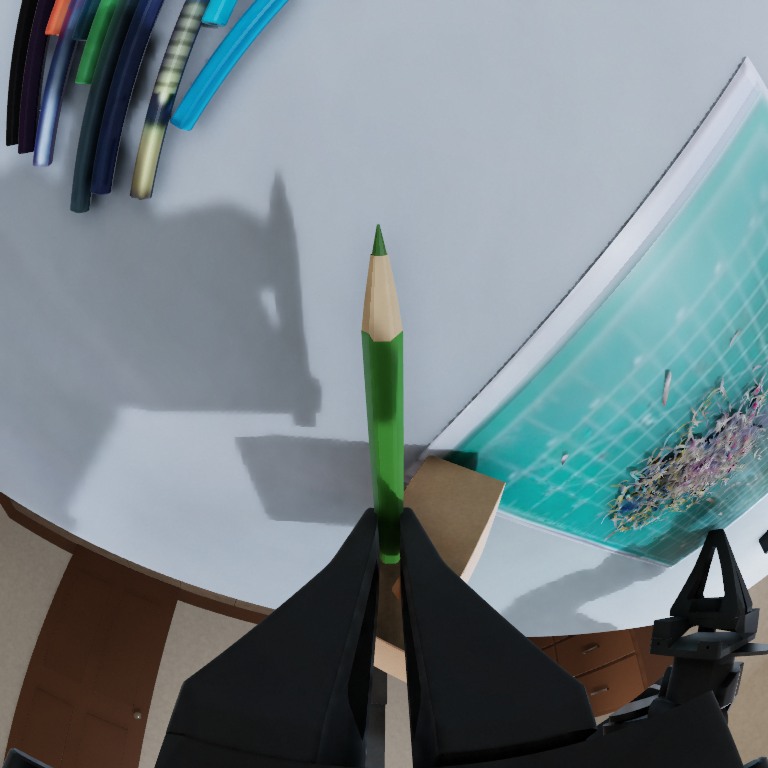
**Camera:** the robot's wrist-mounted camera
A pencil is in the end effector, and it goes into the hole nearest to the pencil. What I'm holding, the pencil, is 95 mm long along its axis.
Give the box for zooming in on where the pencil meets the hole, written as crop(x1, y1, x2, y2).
crop(300, 500, 470, 670)
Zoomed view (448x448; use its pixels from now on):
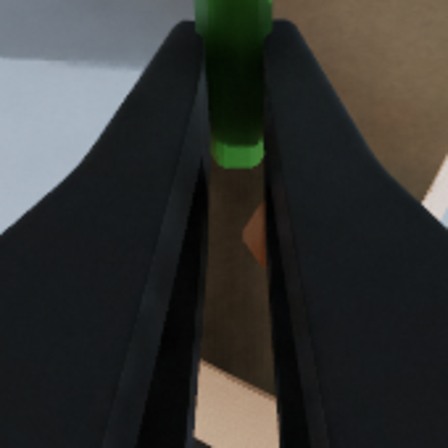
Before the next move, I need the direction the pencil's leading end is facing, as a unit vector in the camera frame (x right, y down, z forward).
[0.03, 0.84, 0.53]
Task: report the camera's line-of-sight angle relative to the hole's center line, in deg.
23
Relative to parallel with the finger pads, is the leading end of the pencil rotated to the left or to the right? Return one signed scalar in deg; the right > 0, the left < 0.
0
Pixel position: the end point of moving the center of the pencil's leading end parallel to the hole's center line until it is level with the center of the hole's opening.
(239, 176)
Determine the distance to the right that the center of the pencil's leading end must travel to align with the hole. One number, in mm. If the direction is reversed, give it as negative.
6.0
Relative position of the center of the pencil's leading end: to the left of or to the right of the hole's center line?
left
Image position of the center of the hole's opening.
(287, 234)
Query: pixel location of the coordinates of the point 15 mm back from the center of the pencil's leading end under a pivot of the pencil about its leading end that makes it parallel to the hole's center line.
(235, 81)
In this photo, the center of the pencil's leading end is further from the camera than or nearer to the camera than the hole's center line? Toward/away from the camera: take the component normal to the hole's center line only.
further
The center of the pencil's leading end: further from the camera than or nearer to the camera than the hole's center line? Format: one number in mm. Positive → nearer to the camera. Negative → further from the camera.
-8.2
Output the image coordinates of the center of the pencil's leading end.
(238, 144)
